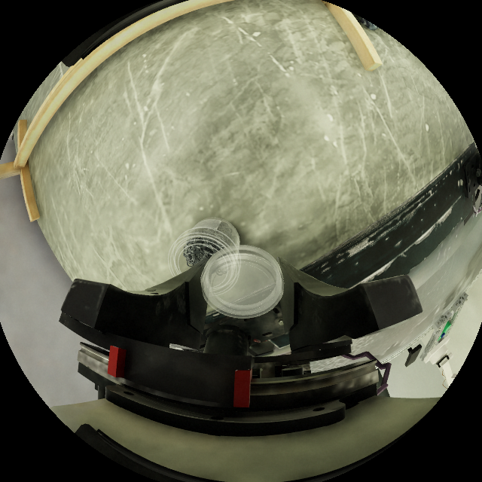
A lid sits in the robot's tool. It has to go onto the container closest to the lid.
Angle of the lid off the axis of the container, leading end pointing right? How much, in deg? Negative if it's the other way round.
0
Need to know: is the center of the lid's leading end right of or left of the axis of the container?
Right
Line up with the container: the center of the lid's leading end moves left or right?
Left
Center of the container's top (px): [201, 268]
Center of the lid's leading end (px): [242, 280]
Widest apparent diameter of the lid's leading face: 78 px
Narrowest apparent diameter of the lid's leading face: 64 px
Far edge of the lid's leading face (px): [232, 307]
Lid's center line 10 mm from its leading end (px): [241, 288]
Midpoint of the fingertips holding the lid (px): [242, 256]
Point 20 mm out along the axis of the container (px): [194, 283]
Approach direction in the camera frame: [0.06, -0.40, 0.92]
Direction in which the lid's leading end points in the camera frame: [0.05, -0.39, 0.92]
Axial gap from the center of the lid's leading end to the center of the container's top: 7.0 mm
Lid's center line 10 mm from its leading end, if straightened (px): [241, 288]
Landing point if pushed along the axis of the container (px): [242, 275]
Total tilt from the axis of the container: 1°
